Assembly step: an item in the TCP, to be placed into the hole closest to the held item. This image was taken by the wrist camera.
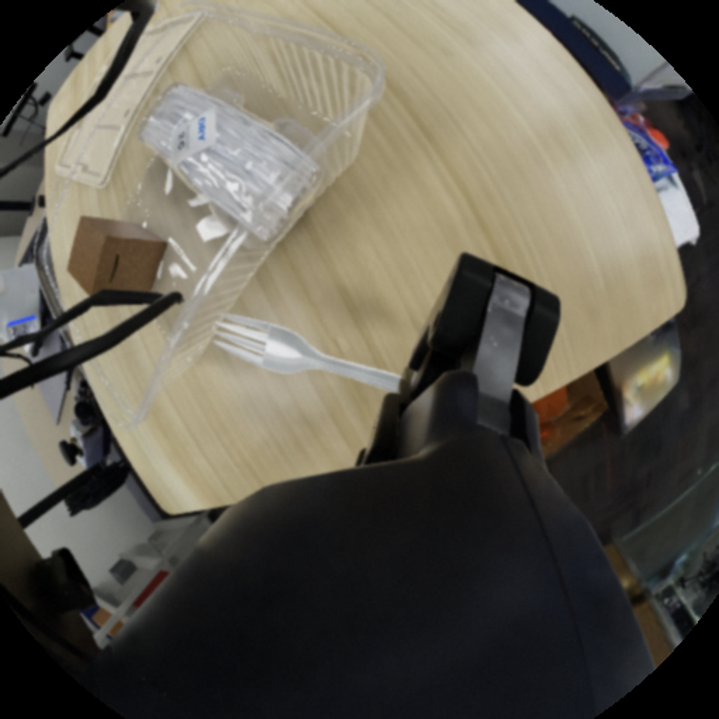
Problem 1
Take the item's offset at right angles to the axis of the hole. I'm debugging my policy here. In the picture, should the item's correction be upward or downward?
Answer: Downward

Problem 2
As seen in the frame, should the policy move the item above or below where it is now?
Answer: Below

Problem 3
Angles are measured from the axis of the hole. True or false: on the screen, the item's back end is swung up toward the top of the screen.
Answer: True

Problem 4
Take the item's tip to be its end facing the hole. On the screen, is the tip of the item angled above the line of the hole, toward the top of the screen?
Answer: No

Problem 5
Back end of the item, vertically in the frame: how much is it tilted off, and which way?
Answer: 14.2°, up

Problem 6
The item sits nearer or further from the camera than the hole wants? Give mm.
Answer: Nearer, 14 mm.
